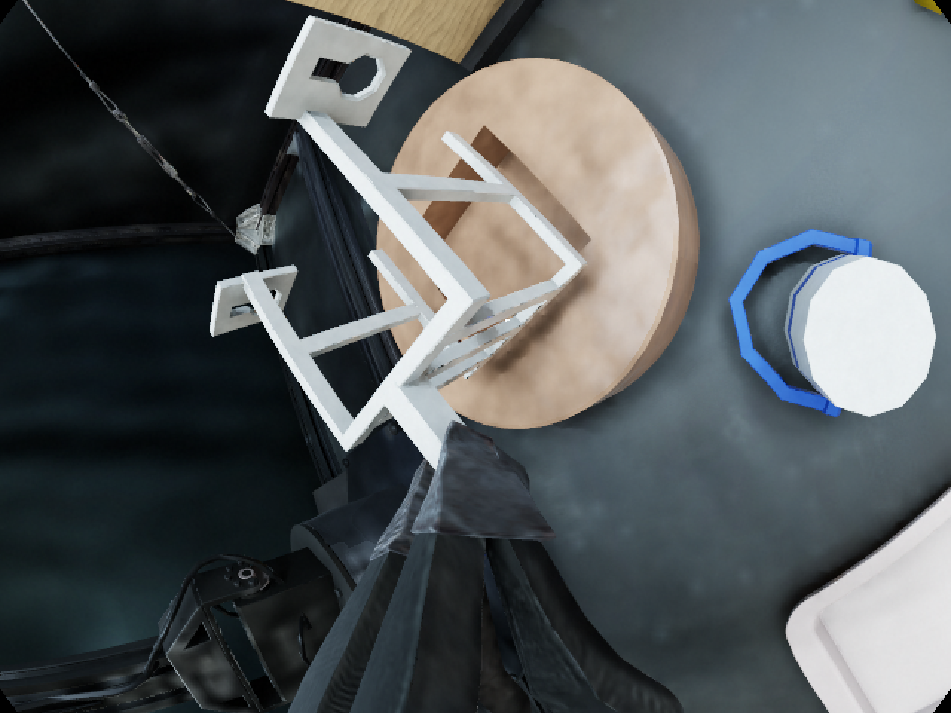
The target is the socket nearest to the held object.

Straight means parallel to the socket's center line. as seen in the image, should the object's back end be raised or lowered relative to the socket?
it should be raised.
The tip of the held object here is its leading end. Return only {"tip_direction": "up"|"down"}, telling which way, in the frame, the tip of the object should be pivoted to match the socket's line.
{"tip_direction": "down"}
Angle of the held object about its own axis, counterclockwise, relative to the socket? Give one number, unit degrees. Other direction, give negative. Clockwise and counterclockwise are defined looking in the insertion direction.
-1
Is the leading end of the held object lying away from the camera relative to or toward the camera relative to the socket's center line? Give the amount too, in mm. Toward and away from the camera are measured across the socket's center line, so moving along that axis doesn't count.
toward, 8 mm
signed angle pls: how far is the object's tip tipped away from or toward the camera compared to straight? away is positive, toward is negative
+11°
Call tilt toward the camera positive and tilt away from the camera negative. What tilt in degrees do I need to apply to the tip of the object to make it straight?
+11°
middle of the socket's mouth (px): [482, 237]
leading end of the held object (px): [466, 256]
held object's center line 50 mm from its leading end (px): [372, 274]
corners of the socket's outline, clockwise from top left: [484, 124], [592, 239], [479, 356], [408, 239]
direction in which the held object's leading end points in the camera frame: [0.54, -0.30, 0.79]
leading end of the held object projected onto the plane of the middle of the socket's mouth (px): [494, 258]
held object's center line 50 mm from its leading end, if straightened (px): [354, 250]
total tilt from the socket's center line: 13°
